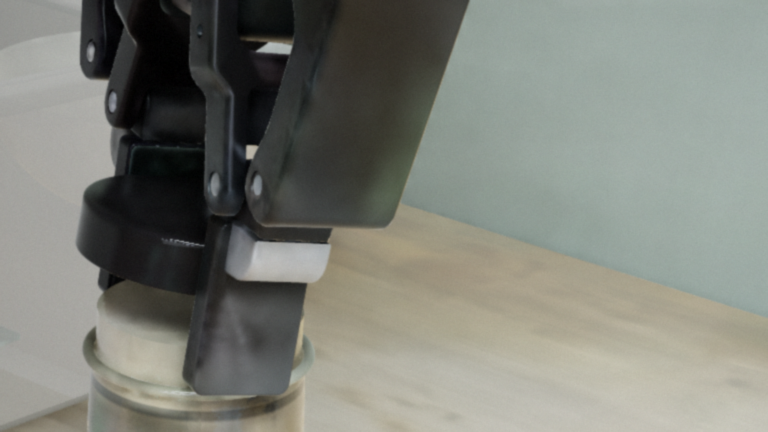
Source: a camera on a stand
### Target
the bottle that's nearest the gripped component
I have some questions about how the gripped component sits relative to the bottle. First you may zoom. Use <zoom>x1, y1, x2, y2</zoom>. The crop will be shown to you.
<zoom>0, 72, 360, 432</zoom>
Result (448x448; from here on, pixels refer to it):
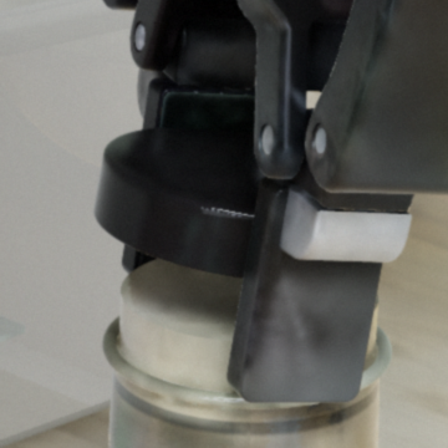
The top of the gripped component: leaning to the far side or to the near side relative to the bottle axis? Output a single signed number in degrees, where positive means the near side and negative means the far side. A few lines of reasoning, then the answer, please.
If it were straight, the gripped component would be seen about 70° from end-on
It's seen about 73° from end-on
Its top leans 73 - 70 = 3° to the far side, so its leading end points to the near side
Answer: -3
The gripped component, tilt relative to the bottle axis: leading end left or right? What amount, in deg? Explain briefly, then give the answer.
Leading end at (237, 233)
10 mm back along its center line: (246, 178)
If it were straight, that would be at (239, 178)
The difference has a component of 7.3 px right
At about 5.85 px/mm, that's 7.3 / 5.85 = 1.2 mm
Its top leans asin(1.2 / 10) = 7° that way, so its leading end points left
Answer: Left, 7°
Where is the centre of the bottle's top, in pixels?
(250, 292)
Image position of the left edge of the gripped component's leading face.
(93, 210)
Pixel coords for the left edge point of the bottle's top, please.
(119, 288)
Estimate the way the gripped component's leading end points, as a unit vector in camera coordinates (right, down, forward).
[-0.19, 0.95, 0.26]
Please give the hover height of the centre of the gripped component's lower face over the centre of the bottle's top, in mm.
11.5 mm
